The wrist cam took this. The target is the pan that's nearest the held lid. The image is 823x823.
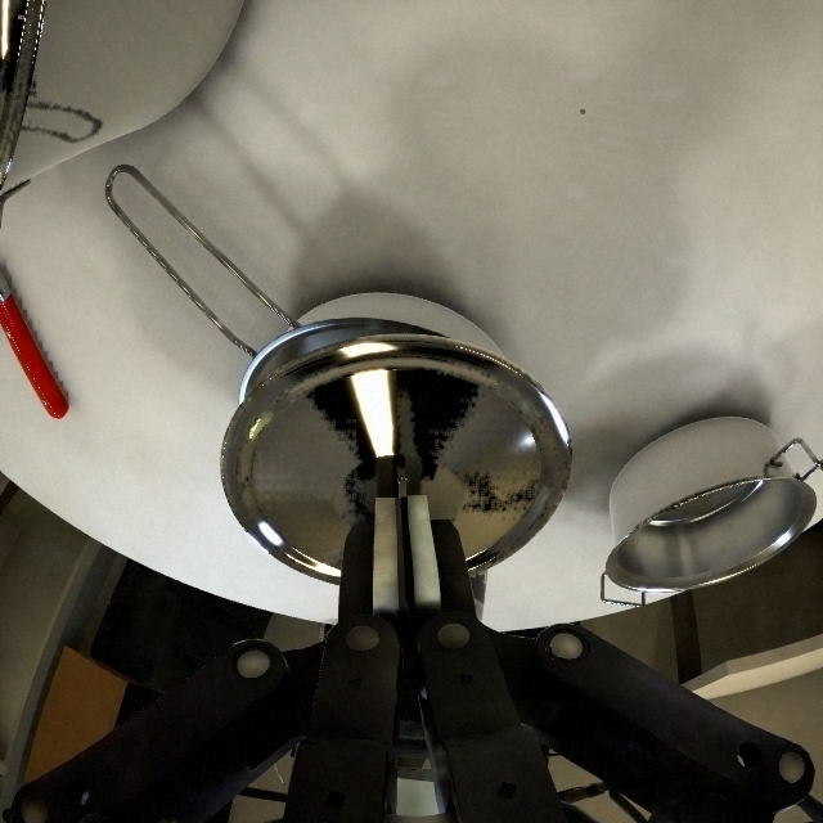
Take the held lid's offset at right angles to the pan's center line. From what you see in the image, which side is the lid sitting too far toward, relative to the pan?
The right

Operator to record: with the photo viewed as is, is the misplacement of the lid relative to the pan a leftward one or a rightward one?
Rightward

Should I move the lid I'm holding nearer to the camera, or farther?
I should move it farther.

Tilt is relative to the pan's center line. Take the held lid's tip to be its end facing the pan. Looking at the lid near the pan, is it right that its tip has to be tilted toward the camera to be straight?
Yes

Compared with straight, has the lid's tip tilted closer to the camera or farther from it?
Farther from the camera.

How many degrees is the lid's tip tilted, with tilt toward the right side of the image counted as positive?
-10°

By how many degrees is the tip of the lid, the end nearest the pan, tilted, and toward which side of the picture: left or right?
10° to the left

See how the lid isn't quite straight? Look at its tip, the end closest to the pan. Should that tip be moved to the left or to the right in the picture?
Right
